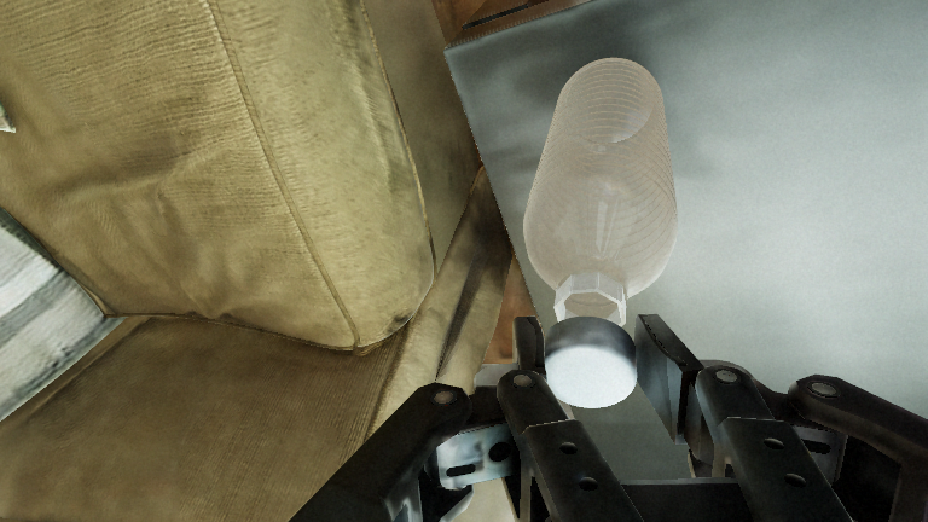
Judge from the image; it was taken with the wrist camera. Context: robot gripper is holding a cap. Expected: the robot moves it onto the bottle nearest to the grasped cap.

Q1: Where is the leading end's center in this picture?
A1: [587, 349]
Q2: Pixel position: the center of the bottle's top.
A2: [589, 315]
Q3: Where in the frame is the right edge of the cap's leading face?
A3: [635, 353]
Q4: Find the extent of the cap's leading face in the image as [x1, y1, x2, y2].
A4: [542, 315, 635, 380]
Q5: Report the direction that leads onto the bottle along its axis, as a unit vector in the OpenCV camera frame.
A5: [0.24, -0.60, 0.76]
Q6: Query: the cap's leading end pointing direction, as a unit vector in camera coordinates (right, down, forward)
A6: [0.22, -0.59, 0.78]
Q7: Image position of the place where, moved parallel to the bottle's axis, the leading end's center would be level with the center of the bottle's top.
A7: [589, 321]
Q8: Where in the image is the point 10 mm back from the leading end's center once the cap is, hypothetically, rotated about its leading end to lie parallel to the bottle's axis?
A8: [585, 372]
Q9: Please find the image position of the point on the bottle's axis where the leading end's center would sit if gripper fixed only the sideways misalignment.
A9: [587, 343]
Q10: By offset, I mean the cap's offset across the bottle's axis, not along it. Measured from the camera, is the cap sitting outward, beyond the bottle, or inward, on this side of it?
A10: Outward
